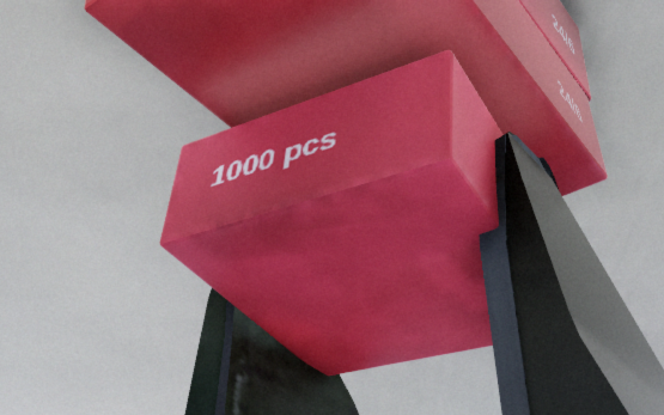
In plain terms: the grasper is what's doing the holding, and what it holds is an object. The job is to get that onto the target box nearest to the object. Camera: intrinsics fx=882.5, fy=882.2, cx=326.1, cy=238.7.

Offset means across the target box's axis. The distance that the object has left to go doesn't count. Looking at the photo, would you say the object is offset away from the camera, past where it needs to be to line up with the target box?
Yes

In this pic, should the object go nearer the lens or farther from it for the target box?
Nearer

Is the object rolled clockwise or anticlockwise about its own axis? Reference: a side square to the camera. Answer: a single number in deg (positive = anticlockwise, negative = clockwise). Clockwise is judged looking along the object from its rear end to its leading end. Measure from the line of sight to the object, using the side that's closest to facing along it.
30

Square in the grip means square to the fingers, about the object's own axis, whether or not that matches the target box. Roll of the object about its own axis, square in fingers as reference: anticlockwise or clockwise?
clockwise

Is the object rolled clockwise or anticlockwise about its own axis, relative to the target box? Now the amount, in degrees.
clockwise, 6°

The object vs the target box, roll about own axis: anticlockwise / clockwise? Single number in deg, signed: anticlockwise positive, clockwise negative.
-6

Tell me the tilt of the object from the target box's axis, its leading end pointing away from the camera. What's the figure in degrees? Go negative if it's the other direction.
1

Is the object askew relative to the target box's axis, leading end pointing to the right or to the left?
right
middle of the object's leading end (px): [379, 189]
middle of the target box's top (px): [374, 104]
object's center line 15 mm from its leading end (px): [373, 280]
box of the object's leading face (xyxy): [179, 47, 565, 288]
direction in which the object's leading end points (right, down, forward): [0.09, -0.82, 0.56]
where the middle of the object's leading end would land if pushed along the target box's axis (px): [378, 145]
